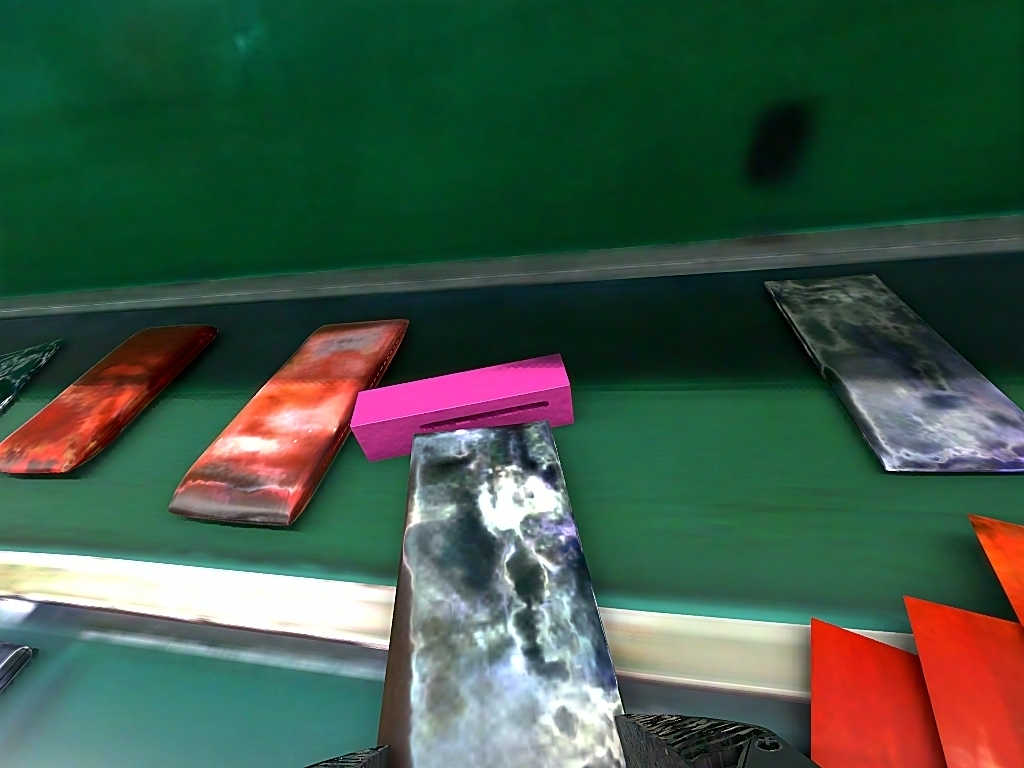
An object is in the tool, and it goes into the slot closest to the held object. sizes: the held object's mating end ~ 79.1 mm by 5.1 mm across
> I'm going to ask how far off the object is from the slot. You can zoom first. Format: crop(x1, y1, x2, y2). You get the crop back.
crop(190, 148, 810, 768)
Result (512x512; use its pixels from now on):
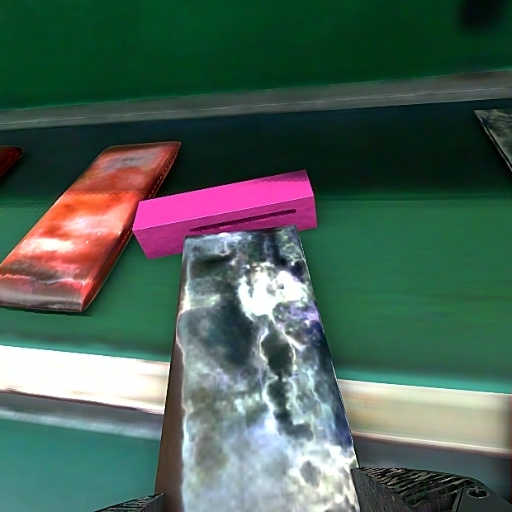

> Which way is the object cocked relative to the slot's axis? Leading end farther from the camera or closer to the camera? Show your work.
If it were straight, the object would be seen about 44° from end-on
It's seen about 41° from end-on
Its tail end leans 44 - 41 = 3° closer to the camera, so its leading end points farther from the camera
Answer: Farther

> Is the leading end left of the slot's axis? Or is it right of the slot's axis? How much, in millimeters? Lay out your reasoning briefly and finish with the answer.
Leading end at (240, 230), slot at (242, 221)
Gap along the axis ≈ 11.6 mm
Pushed straight in, it lands at (240, 219)
Its miss has a component of 2.6 px left
Scale that way ≈ 1.37 px/mm
Offset = 2.6 / 1.37 = 1.9 mm
Answer: 1.9 mm left

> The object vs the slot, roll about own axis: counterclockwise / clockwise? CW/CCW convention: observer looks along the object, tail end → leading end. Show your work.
Across its leading end, its midline runs from (184, 236) to (296, 225)
Matched to the slot, that would run from (186, 241) to (295, 220)
So it's rolled about 7° clockwise
Answer: Clockwise

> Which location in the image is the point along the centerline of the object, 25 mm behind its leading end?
(242, 256)

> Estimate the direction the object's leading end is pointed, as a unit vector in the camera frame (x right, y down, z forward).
[-0.10, -0.58, 0.81]

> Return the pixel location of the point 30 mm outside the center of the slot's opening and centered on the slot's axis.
(245, 251)

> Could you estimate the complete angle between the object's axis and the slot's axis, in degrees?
3
